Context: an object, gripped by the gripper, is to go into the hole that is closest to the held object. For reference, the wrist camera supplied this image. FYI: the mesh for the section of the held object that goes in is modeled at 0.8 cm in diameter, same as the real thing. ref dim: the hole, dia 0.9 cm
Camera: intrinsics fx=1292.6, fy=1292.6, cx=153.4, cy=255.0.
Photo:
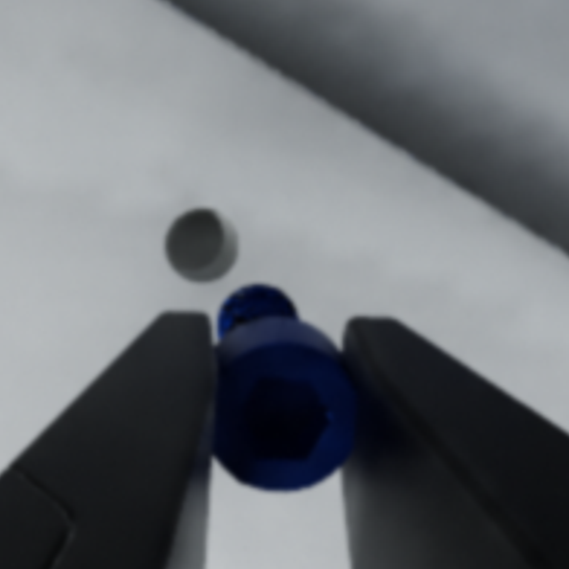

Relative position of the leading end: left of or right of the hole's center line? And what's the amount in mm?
1.7 mm right
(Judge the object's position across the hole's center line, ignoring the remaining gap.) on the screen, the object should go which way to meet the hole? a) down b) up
b
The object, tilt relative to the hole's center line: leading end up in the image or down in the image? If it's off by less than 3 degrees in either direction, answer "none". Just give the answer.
up
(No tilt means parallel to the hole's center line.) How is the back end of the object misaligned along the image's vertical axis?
Tilted down
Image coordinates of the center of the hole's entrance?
(202, 245)
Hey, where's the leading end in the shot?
(257, 321)
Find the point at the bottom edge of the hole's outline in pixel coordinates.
(202, 281)
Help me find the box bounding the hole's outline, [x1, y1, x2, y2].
[166, 208, 238, 281]
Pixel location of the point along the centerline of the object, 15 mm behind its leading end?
(269, 367)
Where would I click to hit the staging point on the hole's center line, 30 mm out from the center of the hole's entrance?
(238, 267)
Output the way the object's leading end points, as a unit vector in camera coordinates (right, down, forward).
[0.01, -0.22, 0.98]
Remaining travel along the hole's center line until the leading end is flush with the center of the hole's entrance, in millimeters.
Hard to tell when looking along the axis: roughly 26 to 43 mm. A side view would settle it.
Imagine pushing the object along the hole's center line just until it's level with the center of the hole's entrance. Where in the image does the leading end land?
(216, 287)
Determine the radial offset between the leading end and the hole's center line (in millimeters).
5.6
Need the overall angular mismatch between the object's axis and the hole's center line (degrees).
9
